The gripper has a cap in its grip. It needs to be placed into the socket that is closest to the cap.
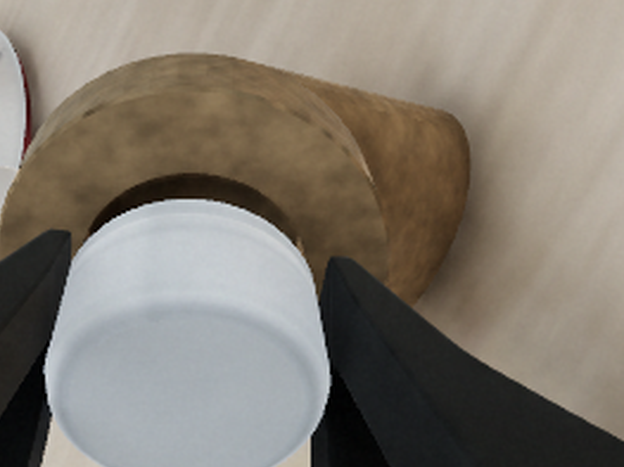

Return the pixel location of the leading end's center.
[189, 293]

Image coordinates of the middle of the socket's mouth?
[192, 273]

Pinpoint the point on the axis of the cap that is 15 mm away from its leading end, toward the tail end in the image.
[187, 368]

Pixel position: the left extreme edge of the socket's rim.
[79, 268]

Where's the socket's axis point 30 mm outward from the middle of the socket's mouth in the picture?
[188, 396]

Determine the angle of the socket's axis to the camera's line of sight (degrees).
32

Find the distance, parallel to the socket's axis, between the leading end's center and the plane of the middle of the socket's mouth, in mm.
18.1 mm

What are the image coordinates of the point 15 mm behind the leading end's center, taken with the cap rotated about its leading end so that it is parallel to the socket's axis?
[187, 361]

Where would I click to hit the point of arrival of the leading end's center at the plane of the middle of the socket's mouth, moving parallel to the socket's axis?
[191, 228]

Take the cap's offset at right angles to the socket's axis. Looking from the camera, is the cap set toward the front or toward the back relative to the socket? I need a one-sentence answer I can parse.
It is set toward the front.

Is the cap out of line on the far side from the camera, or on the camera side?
On the camera side, 8.0 mm.

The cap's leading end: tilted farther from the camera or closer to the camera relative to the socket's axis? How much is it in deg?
4 degrees closer

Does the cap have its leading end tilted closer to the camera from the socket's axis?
yes

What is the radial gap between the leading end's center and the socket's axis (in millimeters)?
8.0
